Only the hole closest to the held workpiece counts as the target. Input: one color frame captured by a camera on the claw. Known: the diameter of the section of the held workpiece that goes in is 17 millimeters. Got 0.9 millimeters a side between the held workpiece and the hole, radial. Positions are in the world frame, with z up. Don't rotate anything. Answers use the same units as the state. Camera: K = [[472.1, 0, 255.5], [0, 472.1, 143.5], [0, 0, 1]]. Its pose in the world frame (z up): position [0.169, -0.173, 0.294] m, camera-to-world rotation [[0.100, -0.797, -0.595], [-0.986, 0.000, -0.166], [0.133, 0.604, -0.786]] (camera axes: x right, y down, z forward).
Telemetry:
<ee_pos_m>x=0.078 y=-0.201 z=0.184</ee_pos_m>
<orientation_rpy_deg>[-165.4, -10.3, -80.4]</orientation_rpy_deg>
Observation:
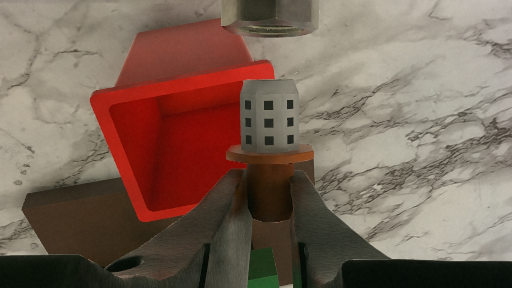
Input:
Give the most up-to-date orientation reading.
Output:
[-165.4, -10.3, -80.4]
